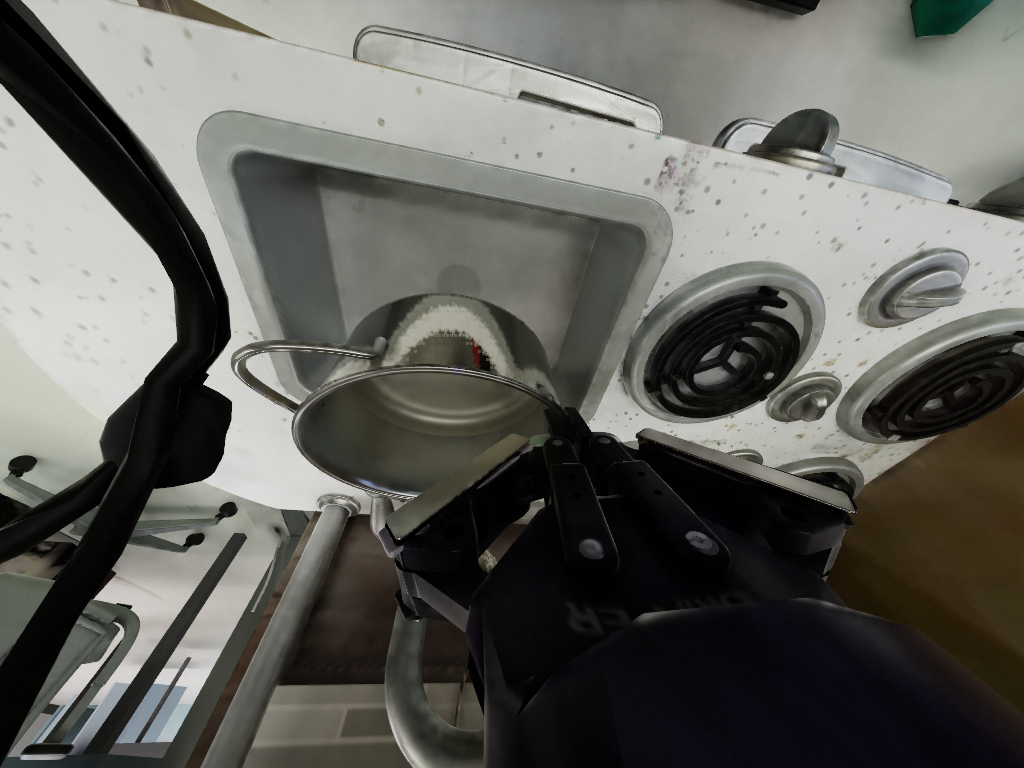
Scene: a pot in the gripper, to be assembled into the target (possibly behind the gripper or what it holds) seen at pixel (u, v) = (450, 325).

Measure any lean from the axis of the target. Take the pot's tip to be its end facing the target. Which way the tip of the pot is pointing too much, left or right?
It points too much to the left.

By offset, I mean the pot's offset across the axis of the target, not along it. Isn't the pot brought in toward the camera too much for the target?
No

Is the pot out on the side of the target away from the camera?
Yes

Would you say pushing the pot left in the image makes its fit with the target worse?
No

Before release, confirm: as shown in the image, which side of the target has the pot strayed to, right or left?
Right

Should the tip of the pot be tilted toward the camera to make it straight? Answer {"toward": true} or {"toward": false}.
{"toward": false}

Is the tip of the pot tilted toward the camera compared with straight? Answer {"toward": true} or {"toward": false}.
{"toward": true}

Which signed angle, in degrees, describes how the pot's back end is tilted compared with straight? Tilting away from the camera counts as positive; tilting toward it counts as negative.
+11°
